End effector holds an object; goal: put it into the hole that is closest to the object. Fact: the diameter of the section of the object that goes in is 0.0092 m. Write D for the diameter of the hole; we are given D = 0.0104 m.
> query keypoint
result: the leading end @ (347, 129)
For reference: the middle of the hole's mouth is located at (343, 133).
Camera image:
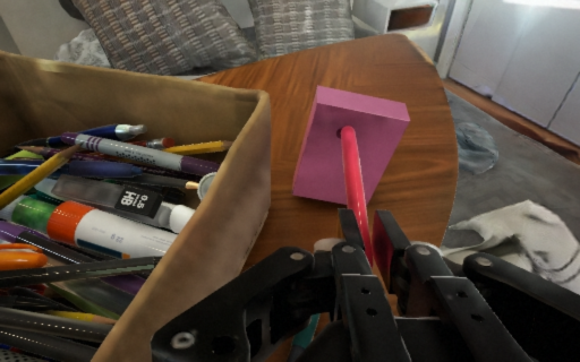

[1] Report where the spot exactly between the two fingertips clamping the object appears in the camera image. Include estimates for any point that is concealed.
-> (360, 227)

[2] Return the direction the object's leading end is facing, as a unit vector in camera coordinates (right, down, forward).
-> [0.04, -0.73, 0.68]

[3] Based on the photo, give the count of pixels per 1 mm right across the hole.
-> 1.5

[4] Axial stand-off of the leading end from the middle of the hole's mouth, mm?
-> 10 mm

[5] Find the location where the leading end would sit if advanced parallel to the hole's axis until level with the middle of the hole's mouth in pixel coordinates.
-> (346, 121)

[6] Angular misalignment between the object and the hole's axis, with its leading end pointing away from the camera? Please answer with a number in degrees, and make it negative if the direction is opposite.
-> -4

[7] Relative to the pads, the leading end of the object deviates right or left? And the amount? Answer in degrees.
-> 0 deg

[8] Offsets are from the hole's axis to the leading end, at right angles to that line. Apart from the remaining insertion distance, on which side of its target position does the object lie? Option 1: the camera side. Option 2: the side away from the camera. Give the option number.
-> 1

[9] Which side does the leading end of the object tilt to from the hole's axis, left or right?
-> Left

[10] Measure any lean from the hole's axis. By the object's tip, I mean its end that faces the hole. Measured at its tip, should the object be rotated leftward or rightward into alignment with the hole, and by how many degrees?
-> Rightward, 2°
